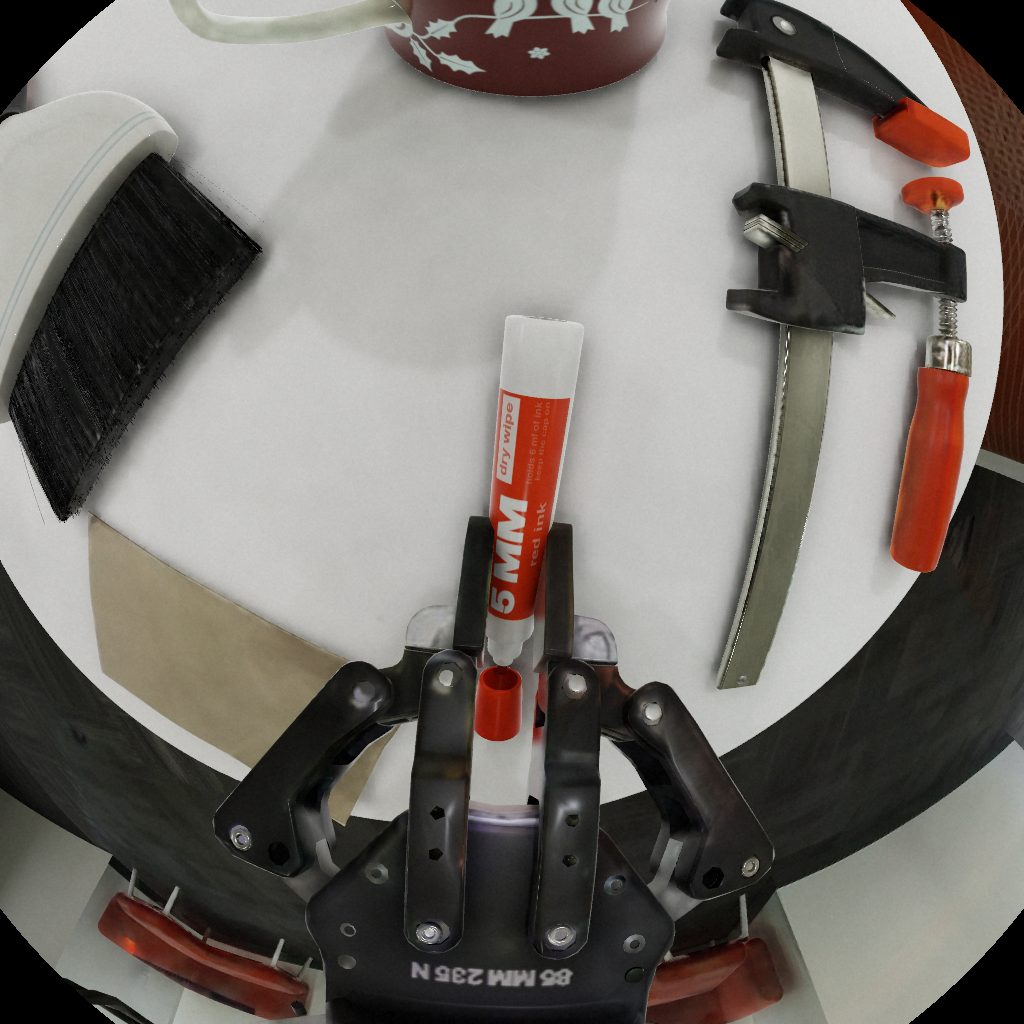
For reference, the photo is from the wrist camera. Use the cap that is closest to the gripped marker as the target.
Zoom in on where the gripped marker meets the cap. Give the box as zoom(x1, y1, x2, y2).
zoom(450, 610, 560, 720)
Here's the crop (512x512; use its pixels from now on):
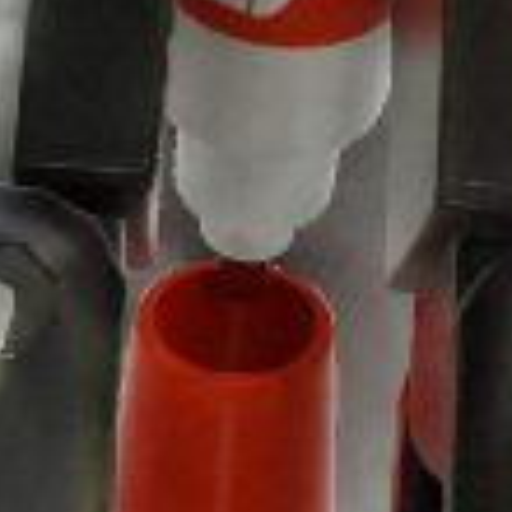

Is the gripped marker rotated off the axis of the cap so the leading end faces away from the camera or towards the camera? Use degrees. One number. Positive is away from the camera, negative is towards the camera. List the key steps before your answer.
Leading end at (239, 288)
20 mm back along its center line: (265, 94)
If it were straight, that would be at (258, 69)
The difference has a component of 21.7 px towards the camera
At about 8.26 px/mm, that's 21.7 / 8.26 = 2.6 mm
Its back end leans asin(2.6 / 20) = 7° that way, so its leading end points away from the camera
Answer: +7

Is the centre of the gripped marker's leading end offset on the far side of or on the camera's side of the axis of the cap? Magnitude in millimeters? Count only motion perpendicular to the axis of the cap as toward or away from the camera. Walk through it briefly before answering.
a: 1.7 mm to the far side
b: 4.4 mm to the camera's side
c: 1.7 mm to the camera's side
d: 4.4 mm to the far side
Leading end at (239, 288), cap at (235, 319)
Gap along the axis ≈ 1.7 mm
Pushed straight in, it lands at (238, 304)
Its miss has a component of 15.0 px away from the camera
Scale that way ≈ 8.71 px/mm
Offset = 15.0 / 8.71 = 1.7 mm
Answer: a

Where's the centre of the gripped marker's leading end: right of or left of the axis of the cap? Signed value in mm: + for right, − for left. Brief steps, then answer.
Leading end at (239, 288), cap at (235, 319)
Gap along the axis ≈ 1.7 mm
Pushed straight in, it lands at (238, 304)
Its miss has a component of 1.6 px right
Scale that way ≈ 13.55 px/mm
Offset = 1.6 / 13.55 = 0.1 mm
Answer: +0.1

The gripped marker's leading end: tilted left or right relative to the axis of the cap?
Left

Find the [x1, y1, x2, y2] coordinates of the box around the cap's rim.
[154, 268, 316, 374]

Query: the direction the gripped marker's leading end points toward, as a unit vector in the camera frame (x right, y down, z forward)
[-0.10, 0.88, 0.46]
